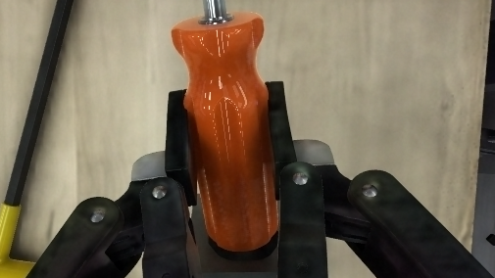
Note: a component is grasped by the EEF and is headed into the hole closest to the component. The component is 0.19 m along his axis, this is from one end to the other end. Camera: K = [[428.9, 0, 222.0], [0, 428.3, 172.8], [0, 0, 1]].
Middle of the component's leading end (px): (243, 233)
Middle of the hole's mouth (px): (243, 237)
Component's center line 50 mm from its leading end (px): (229, 123)
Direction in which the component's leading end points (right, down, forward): [0.12, 0.86, 0.50]
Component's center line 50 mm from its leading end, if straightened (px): (242, 121)
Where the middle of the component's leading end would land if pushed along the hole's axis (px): (243, 237)
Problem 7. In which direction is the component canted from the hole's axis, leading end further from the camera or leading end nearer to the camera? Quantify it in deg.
Further, 1.0°
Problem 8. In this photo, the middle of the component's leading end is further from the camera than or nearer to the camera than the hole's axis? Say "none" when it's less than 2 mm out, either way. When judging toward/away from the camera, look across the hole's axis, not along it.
none
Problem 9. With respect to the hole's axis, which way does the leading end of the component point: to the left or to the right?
Right
